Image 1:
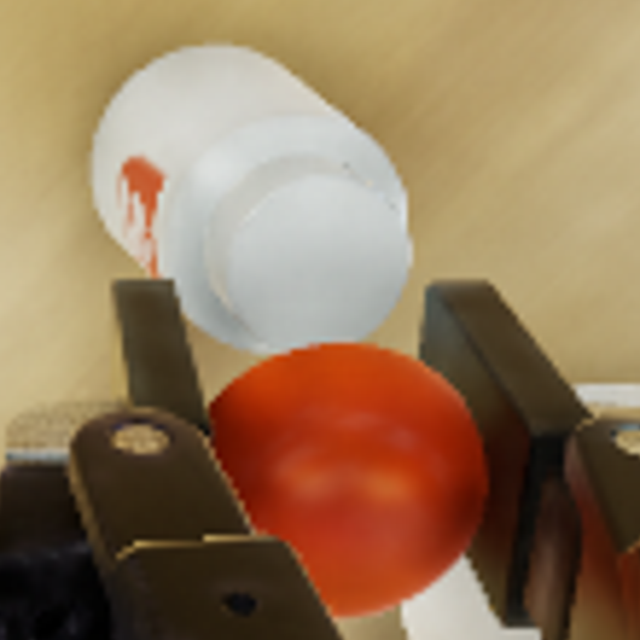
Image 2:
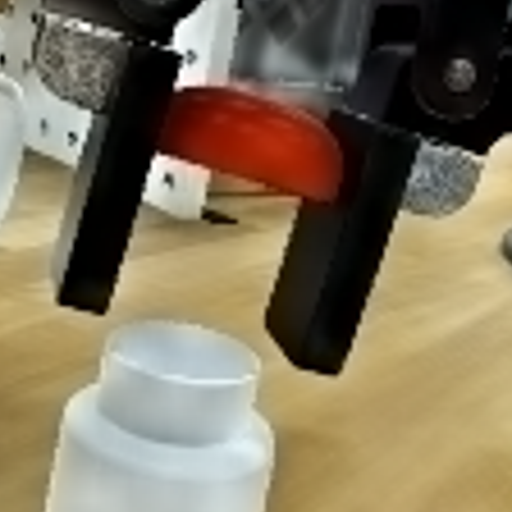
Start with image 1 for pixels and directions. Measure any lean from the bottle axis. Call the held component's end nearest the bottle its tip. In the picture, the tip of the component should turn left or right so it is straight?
left
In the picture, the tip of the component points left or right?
right
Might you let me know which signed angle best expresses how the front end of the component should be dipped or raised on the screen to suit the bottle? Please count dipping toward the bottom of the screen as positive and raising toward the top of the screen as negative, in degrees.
+8°
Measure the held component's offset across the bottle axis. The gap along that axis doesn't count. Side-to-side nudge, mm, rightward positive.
6 mm
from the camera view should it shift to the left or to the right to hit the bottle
to the right
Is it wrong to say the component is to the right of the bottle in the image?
Yes
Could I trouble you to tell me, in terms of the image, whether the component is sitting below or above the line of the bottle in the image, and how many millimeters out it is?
Below, 14 mm
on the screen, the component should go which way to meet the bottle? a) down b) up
b
